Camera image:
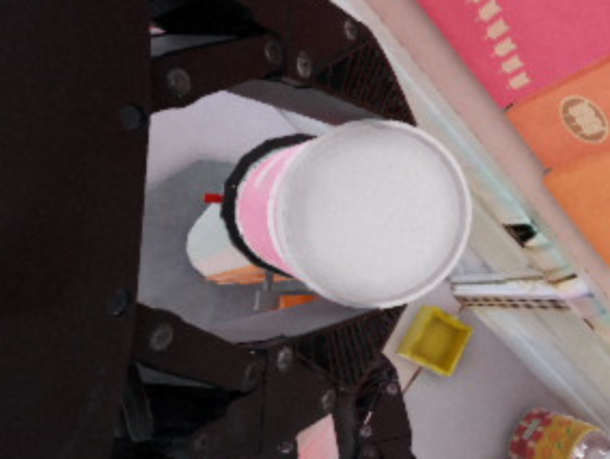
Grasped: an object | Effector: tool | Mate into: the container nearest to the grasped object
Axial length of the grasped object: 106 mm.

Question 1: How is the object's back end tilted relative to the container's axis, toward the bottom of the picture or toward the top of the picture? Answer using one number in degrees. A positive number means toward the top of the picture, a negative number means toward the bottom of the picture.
-8

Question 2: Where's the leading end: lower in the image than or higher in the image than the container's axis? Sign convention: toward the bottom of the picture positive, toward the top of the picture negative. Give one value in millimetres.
+6.7

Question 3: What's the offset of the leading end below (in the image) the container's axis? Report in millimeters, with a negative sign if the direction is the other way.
+6.7

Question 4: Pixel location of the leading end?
(311, 209)

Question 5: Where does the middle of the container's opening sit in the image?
(310, 205)

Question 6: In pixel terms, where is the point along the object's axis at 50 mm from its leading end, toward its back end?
(339, 210)

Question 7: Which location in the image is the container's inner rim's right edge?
(373, 211)

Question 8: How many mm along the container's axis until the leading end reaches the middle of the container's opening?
Can't tell exactly from this far: roughly 9 to 41 mm. A closer look would settle it.

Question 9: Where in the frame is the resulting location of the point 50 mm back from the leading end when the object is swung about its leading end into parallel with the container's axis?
(342, 194)

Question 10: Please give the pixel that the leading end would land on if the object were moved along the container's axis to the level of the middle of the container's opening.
(296, 216)
